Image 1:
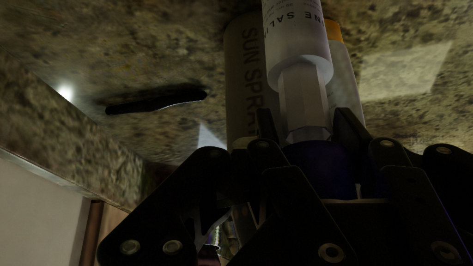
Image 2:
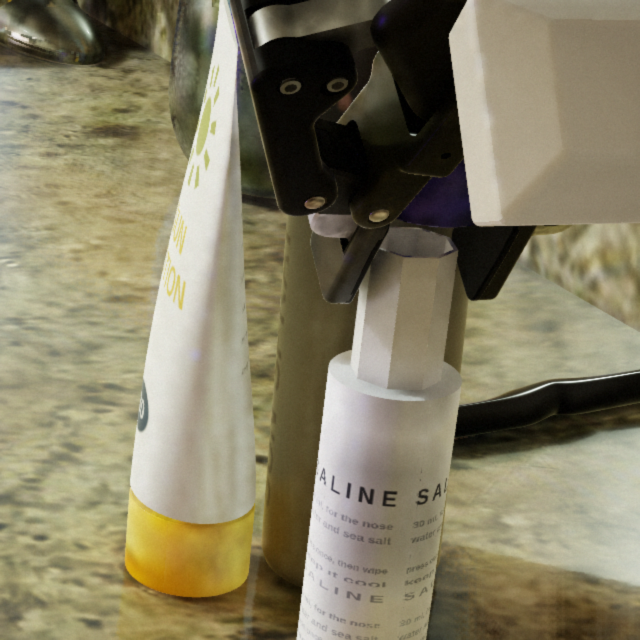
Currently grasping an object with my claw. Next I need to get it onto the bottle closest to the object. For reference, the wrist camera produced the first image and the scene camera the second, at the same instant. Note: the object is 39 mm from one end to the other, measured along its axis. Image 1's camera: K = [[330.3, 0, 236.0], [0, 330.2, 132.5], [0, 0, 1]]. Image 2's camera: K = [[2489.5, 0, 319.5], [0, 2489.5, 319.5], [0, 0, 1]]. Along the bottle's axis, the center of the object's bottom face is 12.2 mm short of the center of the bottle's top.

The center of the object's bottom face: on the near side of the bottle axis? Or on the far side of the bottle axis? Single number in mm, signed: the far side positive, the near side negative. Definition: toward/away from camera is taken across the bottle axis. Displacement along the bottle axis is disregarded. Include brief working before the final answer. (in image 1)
Image 1: leading end at (309, 159), bottle at (307, 137)
Image 2: leading end at (424, 199), bottle at (412, 242)
Let g be the gap along the axis, d the offset away from image 1's camera, and s the offset to the right in image 1
s ≈ -0.6 mm
In image 1 it looks 10.0 mm out along the axis: 0.9 g + 0.45 d = 10.0
In image 2 it looks 1.6 mm across the axis (right is positive): -0.61 d - 0.79 s = 1.6
Solving: g = 12.0 mm, d = -1.8 mm
=> -1.8

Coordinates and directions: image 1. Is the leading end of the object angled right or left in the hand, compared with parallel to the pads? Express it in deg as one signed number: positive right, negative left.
1

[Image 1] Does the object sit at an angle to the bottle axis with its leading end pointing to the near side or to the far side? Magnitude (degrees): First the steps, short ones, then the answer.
If it were straight, the object would be seen about 67° from end-on
It's seen about 63° from end-on
Its back end leans 67 - 63 = 4° to the near side, so its leading end points to the far side
=> Far side, 4°

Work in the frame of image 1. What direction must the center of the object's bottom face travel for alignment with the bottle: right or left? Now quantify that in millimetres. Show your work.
Leading end at (309, 159), bottle at (307, 137)
Gap along the axis ≈ 12.2 mm
Pushed straight on, it lands at (306, 135)
Its miss has a component of 1.2 px left
Scale that way ≈ 2.13 px/mm
Offset = 1.2 / 2.13 = 0.6 mm
=> Right, 0.6 mm
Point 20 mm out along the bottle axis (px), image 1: (313, 176)
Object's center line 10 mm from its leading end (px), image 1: (312, 179)
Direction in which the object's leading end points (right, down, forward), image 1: [0.00, -0.84, 0.54]
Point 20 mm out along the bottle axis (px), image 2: (421, 167)
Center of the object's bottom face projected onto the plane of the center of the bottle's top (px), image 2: (418, 244)

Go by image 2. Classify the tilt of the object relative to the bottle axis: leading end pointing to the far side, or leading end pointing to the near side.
Far side
